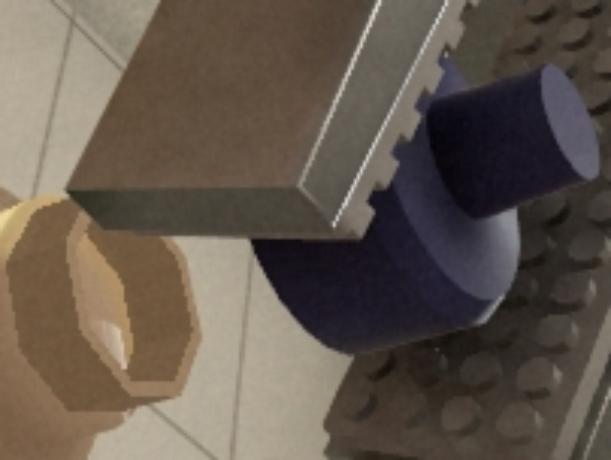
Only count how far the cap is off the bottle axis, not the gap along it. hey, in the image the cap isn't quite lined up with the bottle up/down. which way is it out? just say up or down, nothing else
up

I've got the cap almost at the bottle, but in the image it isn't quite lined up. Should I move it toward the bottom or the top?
bottom

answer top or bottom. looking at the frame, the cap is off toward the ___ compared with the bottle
top
